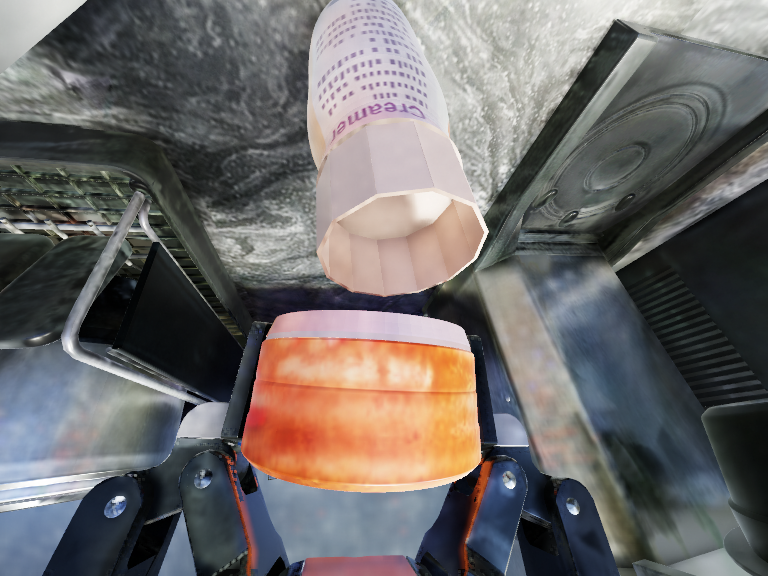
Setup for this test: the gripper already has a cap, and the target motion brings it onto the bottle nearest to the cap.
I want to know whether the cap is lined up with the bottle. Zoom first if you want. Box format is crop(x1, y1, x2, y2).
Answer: crop(200, 90, 580, 470)
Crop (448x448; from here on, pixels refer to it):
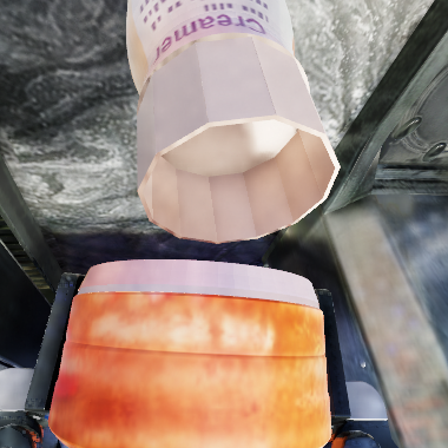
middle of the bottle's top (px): (239,195)
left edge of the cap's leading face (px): (95,277)
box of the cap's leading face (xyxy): [87, 258, 313, 295]
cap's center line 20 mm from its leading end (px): (196,351)
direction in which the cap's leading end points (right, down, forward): [0.05, -0.96, 0.29]
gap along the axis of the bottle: 26 mm
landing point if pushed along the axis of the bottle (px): (193,213)
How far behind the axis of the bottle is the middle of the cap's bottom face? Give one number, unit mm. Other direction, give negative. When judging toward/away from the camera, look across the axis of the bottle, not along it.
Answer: 7
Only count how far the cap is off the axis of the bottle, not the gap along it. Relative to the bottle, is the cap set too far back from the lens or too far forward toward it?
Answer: Too far back from the lens, 7 mm.
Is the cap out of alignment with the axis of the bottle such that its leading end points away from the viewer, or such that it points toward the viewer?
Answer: toward
